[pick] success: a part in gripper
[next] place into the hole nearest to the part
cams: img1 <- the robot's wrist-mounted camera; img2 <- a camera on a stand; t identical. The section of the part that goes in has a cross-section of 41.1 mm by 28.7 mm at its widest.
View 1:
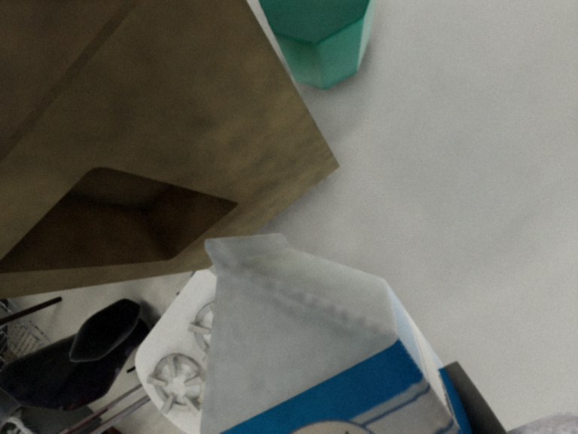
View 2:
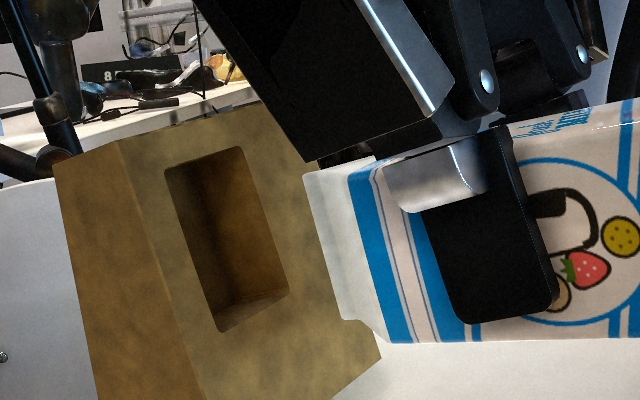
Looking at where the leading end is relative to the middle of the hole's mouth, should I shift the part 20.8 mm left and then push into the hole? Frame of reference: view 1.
No. Tilt the part's rear end 4° closer to the camera, pivoting on its leading end. Then make that move, and guide it straight in.

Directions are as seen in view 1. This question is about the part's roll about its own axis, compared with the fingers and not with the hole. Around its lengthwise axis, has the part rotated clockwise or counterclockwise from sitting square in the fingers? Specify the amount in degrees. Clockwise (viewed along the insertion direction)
counterclockwise, 1°
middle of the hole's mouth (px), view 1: (146, 229)
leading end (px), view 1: (252, 235)
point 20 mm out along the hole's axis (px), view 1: (183, 304)
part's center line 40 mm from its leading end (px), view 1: (344, 388)
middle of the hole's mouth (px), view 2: (230, 235)
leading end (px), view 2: (322, 247)
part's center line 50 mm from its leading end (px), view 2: (489, 227)
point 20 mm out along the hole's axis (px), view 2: (287, 220)
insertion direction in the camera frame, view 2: [-0.77, 0.20, 0.61]
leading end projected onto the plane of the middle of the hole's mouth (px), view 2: (284, 256)
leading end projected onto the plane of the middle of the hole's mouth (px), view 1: (226, 193)

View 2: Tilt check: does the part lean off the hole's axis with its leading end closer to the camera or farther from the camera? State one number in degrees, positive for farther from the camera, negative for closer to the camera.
1

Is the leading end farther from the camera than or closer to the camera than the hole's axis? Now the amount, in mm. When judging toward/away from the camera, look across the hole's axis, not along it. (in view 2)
farther, 18.9 mm
